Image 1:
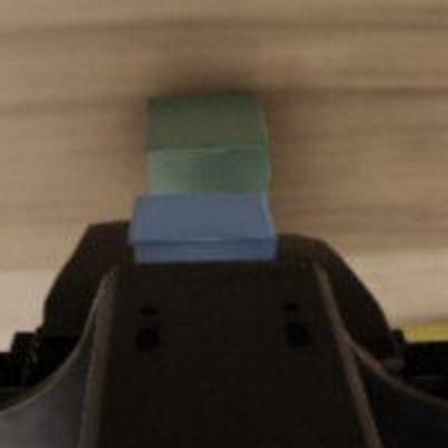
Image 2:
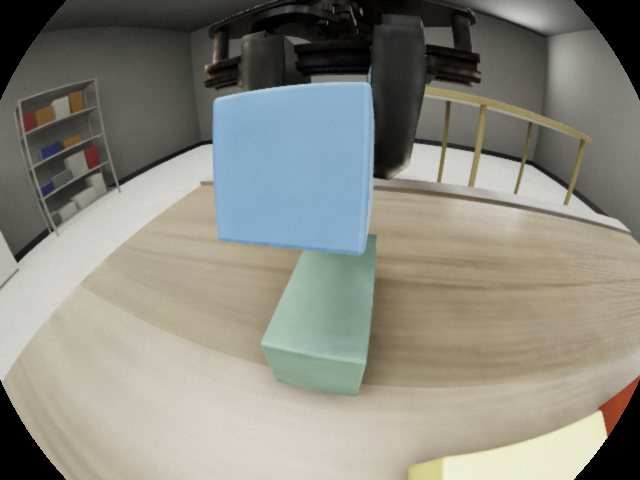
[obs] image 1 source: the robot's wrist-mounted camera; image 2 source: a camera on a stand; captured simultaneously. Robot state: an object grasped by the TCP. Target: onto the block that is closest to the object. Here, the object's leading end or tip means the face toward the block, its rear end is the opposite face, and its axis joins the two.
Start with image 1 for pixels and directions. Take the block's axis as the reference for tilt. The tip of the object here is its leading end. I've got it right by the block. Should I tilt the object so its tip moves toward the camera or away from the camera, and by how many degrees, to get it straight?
Tip toward the camera, 16°
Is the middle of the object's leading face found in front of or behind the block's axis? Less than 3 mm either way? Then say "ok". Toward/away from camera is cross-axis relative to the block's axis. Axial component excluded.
ok
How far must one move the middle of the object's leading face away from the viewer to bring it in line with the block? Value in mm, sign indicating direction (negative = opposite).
0
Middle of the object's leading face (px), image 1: [199, 318]
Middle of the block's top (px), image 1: [208, 254]
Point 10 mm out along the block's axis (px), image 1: [210, 280]
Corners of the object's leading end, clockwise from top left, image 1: [133, 193], [263, 191], [257, 426], [143, 429]
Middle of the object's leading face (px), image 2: [321, 214]
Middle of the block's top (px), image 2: [332, 277]
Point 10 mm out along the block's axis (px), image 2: [332, 254]
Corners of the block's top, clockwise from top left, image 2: [312, 227], [377, 233], [367, 364], [257, 344]
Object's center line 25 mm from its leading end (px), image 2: [323, 128]
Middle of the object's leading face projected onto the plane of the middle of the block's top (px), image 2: [323, 275]
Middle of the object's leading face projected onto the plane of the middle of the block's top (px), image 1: [195, 254]
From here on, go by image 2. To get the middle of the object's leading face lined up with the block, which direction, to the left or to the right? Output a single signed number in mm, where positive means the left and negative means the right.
-3
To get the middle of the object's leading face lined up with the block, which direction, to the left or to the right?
Right
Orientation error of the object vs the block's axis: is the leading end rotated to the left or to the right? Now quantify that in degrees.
Left, 3°
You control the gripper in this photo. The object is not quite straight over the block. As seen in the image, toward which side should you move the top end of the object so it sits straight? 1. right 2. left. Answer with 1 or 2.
2
